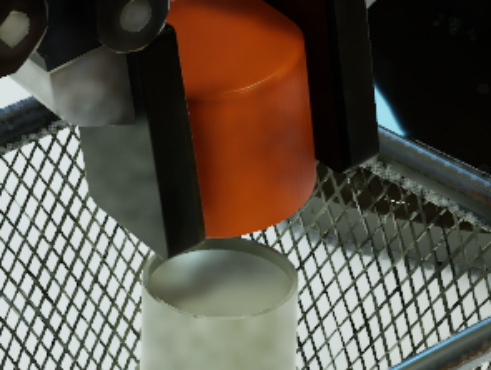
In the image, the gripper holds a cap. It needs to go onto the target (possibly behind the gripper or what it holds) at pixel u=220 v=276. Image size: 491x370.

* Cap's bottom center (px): (224, 181)
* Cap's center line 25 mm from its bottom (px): (209, 43)
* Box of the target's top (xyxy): [143, 236, 297, 319]
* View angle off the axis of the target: 57.7 degrees
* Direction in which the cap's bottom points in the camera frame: [0.11, 0.82, 0.56]
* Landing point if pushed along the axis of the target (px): (221, 287)
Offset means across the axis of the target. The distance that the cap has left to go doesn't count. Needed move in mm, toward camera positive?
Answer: -2.9 mm
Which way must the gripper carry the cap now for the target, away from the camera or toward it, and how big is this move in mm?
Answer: Away from the camera, 2.9 mm.
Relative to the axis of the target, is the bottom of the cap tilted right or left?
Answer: Right
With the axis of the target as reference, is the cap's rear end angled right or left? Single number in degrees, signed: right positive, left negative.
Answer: -5.9
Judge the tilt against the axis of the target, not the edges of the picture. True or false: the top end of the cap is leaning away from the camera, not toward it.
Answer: False
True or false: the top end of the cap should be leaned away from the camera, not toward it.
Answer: True
